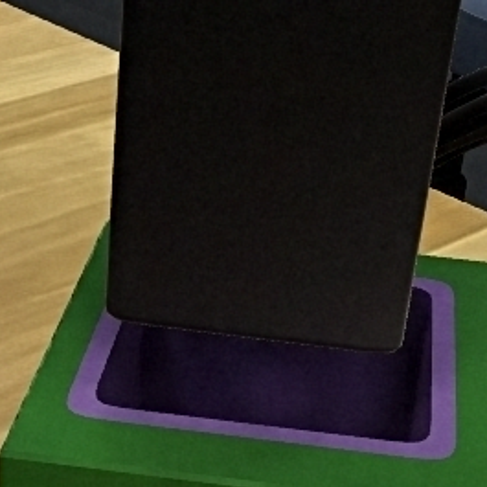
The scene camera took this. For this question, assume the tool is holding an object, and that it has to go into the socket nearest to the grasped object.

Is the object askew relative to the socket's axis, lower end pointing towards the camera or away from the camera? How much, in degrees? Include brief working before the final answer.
Lower end at [260, 282]
30 mm back along its center line: [287, 50]
If it were straight, that would be at [280, 53]
The difference has a component of 3.7 px away from the camera
At about 2.83 px/mm, that's 3.7 / 2.83 = 1.3 mm
Its top leans asin(1.3 / 30) = 2° that way, so its lower end points towards the camera
Answer: 2 degrees towards
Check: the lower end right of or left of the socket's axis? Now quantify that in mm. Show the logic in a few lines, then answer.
Lower end at [260, 282], socket at [275, 341]
Gap along the axis ≈ 7.9 mm
Pushed straight in, it lands at [256, 336]
Its miss has a component of 19.5 px left
Scale that way ≈ 7.71 px/mm
Offset = 19.5 / 7.71 = 2.5 mm
Answer: 2.5 mm left
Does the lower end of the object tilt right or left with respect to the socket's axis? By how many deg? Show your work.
Lower end at [260, 282]
30 mm back along its center line: [287, 50]
If it were straight, that would be at [280, 53]
The difference has a component of 6.5 px right
At about 8.57 px/mm, that's 6.5 / 8.57 = 0.8 mm
Its top leans asin(0.8 / 30) = 2° that way, so its lower end points left
Answer: 2 degrees left
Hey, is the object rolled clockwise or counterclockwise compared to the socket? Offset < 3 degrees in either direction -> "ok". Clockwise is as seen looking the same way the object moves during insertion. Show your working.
Across its lower end, its midline runs from [122, 265] to [400, 299]
Matched to the socket, that would run from [123, 263] to [400, 301]
So it's rolled about 2° counterclockwise
Answer: ok
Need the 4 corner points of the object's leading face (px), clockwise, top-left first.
[142, 213], [398, 244], [402, 364], [99, 326]
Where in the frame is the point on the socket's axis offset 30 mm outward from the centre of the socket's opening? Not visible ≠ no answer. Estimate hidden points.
[295, 122]
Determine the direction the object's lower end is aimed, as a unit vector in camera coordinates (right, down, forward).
[-0.09, 0.86, 0.49]
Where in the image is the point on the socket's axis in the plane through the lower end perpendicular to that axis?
[280, 287]
